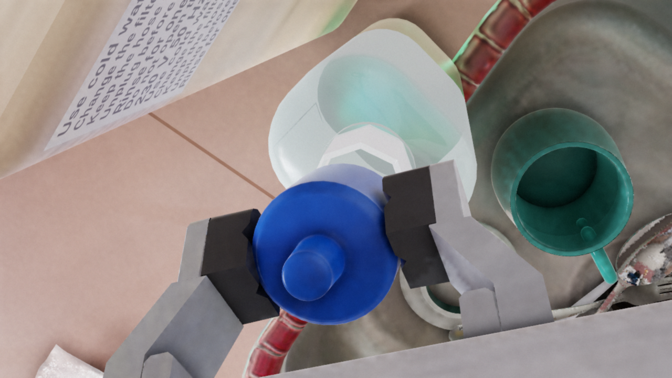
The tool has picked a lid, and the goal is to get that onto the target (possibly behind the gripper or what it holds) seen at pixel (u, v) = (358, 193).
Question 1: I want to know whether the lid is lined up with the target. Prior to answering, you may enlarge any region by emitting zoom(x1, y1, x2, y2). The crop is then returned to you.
zoom(210, 70, 460, 320)
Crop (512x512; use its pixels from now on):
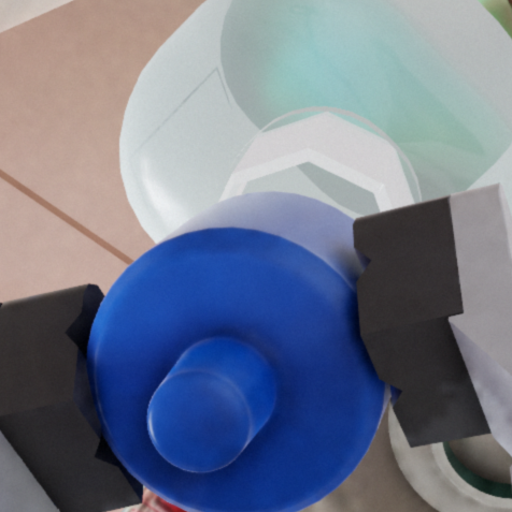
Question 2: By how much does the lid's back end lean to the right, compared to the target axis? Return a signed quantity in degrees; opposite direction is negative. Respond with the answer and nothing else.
-4.9
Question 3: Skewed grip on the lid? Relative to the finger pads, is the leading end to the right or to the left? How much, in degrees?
0.7° right
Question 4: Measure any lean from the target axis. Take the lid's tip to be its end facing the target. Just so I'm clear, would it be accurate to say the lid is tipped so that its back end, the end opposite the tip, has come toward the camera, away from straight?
Yes
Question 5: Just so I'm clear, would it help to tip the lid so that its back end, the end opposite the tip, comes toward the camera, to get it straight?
No
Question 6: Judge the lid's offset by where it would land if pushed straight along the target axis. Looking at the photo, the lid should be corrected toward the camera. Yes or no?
Yes
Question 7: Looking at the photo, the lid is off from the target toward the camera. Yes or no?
No
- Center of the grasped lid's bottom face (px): [276, 320]
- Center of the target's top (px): [303, 252]
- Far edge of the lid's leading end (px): [230, 437]
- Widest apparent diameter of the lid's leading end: 267 px
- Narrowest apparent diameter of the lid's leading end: 252 px
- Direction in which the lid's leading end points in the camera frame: [0.19, -0.19, 0.96]
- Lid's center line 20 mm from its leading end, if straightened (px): [251, 385]
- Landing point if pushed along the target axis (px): [283, 302]
